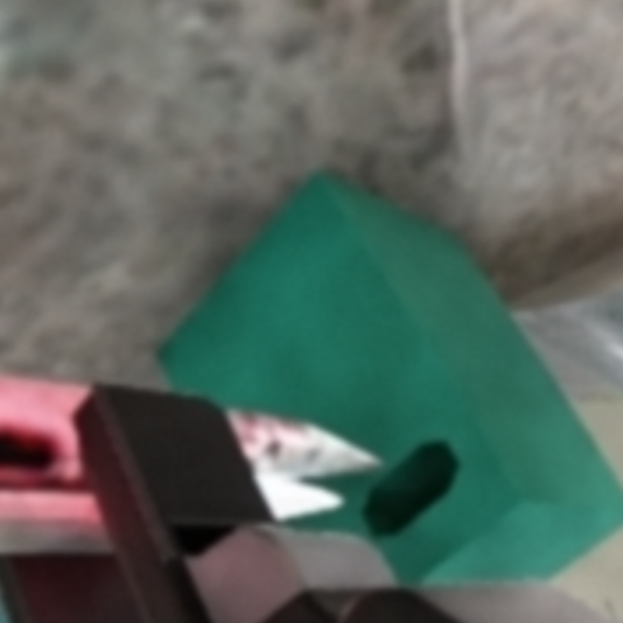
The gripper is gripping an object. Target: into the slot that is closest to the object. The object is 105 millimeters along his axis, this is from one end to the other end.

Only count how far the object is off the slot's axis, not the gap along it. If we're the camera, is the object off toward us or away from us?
away from us

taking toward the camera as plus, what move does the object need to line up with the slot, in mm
+7.9 mm

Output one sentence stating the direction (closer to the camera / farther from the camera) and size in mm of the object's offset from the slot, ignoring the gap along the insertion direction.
The object is 7.9 mm farther from the camera.
